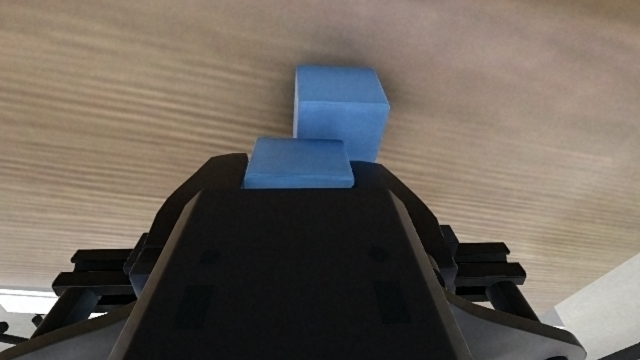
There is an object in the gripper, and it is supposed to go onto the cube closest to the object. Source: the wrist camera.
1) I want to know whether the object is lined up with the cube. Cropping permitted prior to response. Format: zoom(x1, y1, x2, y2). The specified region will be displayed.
zoom(170, 10, 450, 290)
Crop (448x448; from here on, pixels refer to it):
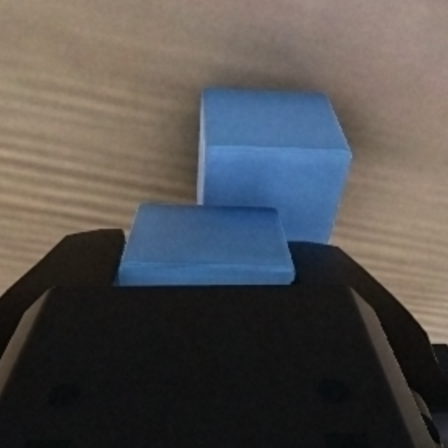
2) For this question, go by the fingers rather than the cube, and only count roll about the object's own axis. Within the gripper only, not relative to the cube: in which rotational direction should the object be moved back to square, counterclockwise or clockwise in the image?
Counterclockwise
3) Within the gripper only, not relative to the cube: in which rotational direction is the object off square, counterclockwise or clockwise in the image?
Clockwise
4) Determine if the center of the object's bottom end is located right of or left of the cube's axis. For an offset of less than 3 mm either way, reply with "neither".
left
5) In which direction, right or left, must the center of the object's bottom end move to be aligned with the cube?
right
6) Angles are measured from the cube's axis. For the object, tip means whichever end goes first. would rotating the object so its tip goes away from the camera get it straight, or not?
no
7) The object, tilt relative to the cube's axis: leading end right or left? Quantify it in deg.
left, 1°
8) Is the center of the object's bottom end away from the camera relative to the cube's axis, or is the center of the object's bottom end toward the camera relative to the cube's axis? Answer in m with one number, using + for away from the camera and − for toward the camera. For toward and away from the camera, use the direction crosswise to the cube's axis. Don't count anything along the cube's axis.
0.0102
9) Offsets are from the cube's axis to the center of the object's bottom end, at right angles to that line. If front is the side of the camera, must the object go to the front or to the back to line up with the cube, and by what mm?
To the front, 10.2 mm.
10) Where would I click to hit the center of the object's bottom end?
[206, 263]
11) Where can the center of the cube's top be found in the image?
[271, 209]
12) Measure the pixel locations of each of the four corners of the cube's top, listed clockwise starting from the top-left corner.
[204, 148], [354, 154], [325, 260], [199, 257]
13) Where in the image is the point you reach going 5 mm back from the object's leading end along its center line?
[206, 275]
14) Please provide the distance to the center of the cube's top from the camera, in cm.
11.6 cm
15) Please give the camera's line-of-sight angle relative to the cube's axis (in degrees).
39°
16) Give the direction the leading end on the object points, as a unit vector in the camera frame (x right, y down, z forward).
[-0.06, -0.49, 0.87]
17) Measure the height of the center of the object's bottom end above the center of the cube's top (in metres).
0.0043 m
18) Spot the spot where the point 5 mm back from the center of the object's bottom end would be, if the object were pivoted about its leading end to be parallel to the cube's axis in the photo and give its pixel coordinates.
[206, 280]
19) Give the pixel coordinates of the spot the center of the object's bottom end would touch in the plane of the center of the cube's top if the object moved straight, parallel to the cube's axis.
[206, 250]
